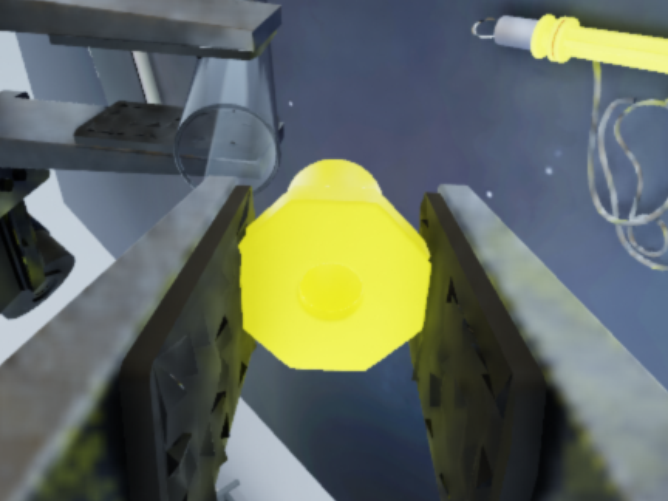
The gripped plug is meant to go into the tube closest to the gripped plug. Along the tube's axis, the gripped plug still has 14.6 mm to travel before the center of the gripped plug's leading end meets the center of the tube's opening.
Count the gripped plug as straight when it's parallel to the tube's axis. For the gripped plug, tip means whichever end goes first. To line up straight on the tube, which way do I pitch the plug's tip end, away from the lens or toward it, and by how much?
Toward the lens, 9°
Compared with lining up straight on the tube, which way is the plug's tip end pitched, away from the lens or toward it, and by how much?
Away from the lens, 9°
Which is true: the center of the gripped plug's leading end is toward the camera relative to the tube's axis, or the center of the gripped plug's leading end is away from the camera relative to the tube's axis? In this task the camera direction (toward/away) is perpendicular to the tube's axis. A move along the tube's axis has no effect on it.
away
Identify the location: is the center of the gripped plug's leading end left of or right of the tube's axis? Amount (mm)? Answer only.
right, 17.4 mm
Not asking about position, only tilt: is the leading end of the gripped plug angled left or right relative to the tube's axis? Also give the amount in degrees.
right, 7°
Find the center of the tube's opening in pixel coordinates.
(227, 155)
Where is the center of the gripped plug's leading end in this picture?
(334, 205)
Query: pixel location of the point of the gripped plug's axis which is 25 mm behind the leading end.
(331, 279)
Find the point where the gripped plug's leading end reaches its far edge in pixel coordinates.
(334, 249)
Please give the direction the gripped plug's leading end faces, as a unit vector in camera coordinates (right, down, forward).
[0.01, -0.45, 0.89]
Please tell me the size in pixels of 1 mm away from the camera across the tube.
5.2
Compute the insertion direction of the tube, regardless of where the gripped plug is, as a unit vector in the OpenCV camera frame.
[-0.12, -0.57, 0.81]
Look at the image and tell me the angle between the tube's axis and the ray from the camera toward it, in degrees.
25°
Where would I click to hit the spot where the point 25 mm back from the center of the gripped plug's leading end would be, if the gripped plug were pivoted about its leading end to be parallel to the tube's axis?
(356, 303)
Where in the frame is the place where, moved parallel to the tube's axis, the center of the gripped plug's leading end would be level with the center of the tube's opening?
(325, 166)
